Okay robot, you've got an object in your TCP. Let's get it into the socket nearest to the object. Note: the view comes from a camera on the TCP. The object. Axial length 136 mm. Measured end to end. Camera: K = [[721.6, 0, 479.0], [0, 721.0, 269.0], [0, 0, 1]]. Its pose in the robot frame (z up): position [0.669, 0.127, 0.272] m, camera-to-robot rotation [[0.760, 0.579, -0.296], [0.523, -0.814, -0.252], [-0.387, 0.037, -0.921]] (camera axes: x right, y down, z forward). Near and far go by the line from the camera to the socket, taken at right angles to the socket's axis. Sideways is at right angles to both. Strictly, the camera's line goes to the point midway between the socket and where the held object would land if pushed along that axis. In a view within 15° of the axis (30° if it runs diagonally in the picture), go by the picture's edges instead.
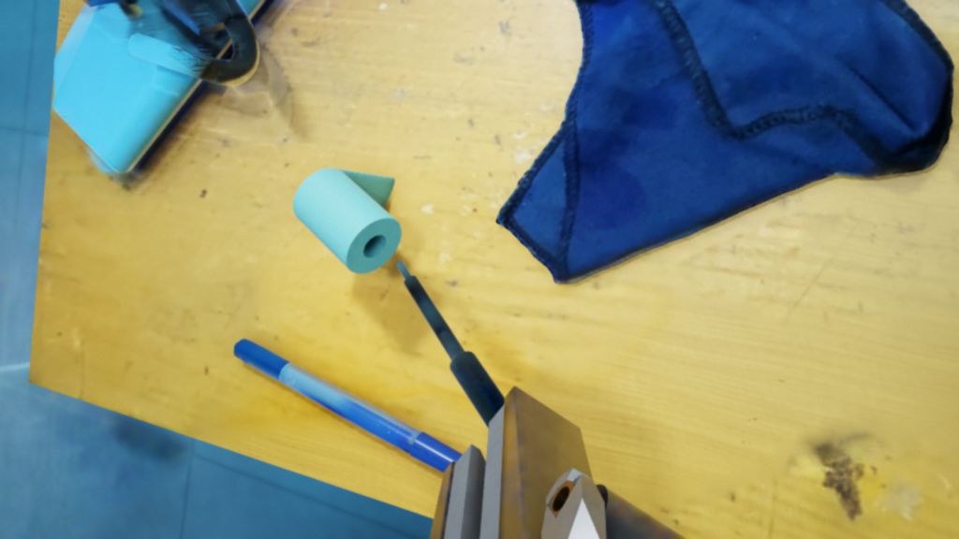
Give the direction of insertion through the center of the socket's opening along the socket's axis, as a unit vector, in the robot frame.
[-0.98, 0.00, -0.21]
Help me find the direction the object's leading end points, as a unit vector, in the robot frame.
[-0.90, 0.09, -0.43]
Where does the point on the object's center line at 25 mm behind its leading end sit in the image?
(431, 312)
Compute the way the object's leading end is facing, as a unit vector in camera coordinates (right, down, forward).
[-0.47, -0.61, 0.64]
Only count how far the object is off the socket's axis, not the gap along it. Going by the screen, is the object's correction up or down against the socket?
The correction is down on the screen.
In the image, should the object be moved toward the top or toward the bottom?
Bottom
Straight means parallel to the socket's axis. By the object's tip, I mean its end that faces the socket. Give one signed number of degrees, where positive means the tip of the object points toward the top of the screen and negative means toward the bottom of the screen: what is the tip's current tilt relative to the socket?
10
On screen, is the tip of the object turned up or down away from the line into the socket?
up
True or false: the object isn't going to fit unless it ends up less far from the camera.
False
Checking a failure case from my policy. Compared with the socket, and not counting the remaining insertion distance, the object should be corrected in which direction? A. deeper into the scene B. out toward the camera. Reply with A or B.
A
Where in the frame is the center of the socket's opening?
(374, 246)
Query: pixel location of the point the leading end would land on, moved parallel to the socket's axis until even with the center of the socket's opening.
(376, 241)
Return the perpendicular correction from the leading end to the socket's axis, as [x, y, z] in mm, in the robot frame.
[0.1, -1.8, -0.6]
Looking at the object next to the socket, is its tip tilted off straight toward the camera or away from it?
Its tip is tilted off away from the camera.
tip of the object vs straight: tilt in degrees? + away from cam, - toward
+11°
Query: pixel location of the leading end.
(399, 263)
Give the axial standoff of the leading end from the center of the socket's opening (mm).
13.1 mm
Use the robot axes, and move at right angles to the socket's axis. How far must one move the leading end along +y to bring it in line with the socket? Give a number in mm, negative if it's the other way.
-1.8
